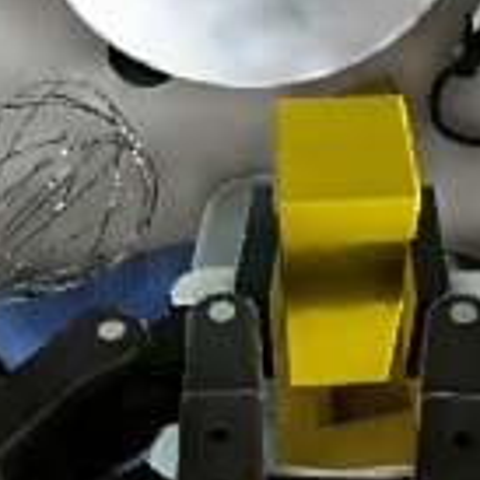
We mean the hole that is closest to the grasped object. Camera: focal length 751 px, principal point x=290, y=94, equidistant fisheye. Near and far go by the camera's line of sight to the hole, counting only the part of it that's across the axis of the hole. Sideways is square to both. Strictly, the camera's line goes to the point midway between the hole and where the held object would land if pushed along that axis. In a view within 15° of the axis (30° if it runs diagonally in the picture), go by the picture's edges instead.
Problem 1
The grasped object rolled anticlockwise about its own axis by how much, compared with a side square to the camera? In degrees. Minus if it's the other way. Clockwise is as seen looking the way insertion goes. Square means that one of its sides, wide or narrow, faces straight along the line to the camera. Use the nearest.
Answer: 6
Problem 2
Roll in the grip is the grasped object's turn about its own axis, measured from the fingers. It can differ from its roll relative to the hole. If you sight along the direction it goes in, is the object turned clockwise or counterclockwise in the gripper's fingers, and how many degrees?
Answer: Counterclockwise, 5 degrees
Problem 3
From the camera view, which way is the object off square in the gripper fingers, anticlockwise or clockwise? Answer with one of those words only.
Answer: anticlockwise
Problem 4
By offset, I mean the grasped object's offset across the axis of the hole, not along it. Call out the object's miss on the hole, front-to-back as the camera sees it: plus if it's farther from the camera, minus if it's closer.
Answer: +2 mm
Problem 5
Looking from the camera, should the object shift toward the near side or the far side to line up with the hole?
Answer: Near side
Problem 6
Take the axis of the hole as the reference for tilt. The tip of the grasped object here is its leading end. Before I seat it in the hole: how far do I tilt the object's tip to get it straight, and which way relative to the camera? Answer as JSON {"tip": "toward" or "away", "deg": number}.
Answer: {"tip": "toward", "deg": 17}
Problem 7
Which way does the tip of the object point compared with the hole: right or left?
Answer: Left
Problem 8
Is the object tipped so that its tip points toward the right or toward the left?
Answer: Its tip points toward the left.
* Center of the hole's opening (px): x=359, y=375
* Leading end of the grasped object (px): x=335, y=340
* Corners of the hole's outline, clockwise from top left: x=314, y=345, x=400, y=323, x=410, y=408, x=317, y=429
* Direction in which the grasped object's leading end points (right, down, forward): [0.03, 0.71, 0.70]
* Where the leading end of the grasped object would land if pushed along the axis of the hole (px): x=358, y=369
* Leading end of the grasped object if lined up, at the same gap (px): x=336, y=346
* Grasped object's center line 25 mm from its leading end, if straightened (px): x=298, y=293
